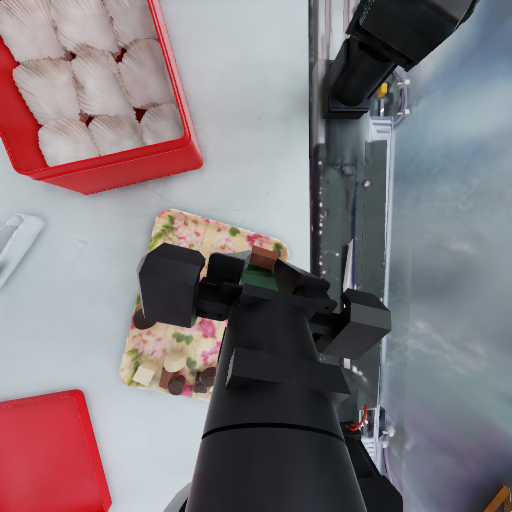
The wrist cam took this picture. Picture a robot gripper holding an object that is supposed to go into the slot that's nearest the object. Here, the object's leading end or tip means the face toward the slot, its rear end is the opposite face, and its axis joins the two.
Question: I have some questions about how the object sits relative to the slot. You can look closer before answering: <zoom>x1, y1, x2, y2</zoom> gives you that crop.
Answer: <zoom>210, 210, 310, 310</zoom>
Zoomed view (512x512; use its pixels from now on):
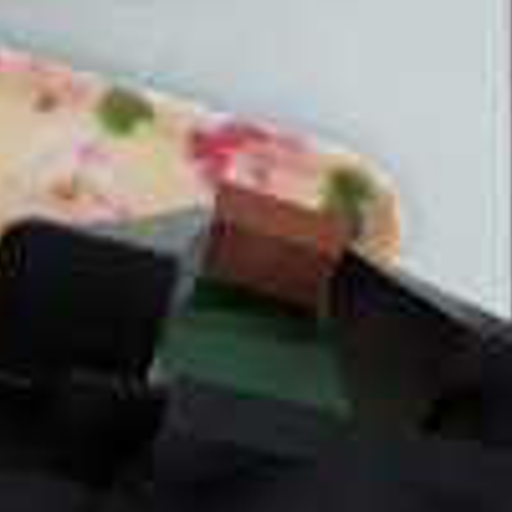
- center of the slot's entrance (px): (254, 298)
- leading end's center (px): (258, 277)
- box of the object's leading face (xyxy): [195, 241, 324, 310]
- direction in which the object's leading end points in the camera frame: [-0.26, 0.77, 0.58]
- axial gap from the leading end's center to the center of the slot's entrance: 6.9 mm
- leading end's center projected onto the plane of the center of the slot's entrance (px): (254, 299)
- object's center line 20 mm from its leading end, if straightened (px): (270, 208)
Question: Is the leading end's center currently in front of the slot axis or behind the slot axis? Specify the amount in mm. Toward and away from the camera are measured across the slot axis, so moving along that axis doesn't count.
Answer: Unclear from this view: probably between 7.0 mm in front and 5.0 mm behind. I'd look again from closer, or from another side.
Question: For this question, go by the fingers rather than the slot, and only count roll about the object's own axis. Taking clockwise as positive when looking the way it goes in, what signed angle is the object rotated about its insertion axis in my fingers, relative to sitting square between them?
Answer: 7°
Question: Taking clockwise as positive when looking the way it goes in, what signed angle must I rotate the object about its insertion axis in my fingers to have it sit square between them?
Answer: -7°
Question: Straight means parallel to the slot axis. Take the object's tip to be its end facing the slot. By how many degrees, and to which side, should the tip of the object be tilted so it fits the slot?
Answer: 8° to the right
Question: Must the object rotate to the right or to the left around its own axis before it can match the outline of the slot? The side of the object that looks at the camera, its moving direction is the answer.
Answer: right
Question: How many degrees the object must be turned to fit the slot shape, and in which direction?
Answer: 9° counterclockwise
